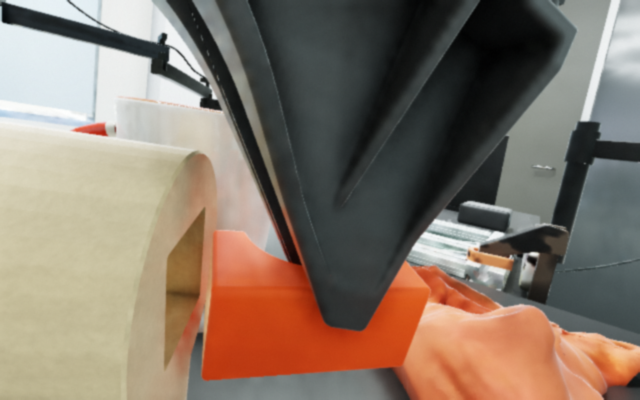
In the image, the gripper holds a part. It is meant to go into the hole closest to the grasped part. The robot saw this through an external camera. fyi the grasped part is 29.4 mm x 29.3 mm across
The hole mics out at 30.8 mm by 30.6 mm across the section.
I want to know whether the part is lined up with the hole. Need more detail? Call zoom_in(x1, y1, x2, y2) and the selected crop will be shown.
zoom_in(90, 40, 450, 400)
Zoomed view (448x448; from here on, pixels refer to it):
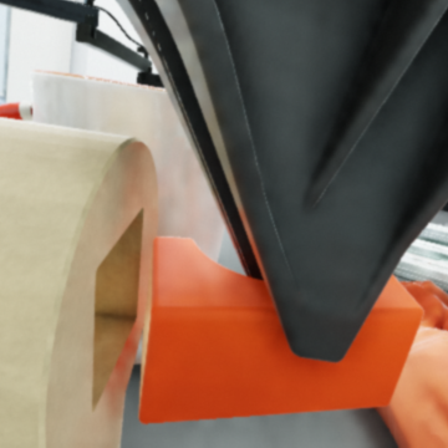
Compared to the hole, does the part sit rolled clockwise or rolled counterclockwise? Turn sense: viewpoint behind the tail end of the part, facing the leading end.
Counterclockwise
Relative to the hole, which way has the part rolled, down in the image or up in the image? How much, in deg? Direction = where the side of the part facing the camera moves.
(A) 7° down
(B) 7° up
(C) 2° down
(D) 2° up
C
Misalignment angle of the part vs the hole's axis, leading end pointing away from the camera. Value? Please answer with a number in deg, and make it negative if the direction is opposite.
-11
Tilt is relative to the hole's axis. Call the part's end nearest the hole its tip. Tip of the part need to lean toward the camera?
No
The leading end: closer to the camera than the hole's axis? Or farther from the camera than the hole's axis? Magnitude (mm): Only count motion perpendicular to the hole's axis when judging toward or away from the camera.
Farther, 7.8 mm
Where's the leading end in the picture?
x=146, y=322
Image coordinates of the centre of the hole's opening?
x=120, y=299
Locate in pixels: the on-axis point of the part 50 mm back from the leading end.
x=347, y=322
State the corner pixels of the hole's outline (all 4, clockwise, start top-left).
x=144, y=205, x=136, y=318, x=91, y=416, x=95, y=270
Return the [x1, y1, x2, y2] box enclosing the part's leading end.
[137, 234, 153, 427]
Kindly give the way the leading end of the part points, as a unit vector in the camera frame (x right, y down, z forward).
[-0.94, -0.09, -0.32]
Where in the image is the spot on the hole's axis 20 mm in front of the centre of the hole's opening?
x=217, y=310
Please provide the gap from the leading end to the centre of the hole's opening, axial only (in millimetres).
4.7 mm
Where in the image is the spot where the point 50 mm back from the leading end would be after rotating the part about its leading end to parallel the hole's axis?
x=362, y=345
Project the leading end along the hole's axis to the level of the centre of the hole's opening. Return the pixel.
x=124, y=320
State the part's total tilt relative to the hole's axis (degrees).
13°
